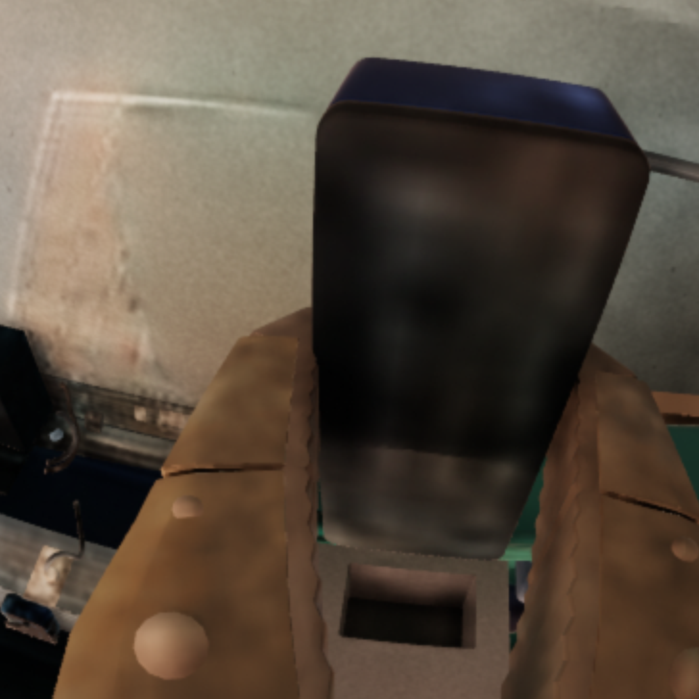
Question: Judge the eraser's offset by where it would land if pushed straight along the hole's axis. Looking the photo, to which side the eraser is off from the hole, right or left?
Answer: Left
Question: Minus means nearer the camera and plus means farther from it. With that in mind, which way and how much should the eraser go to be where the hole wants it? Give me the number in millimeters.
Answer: -1.5 mm
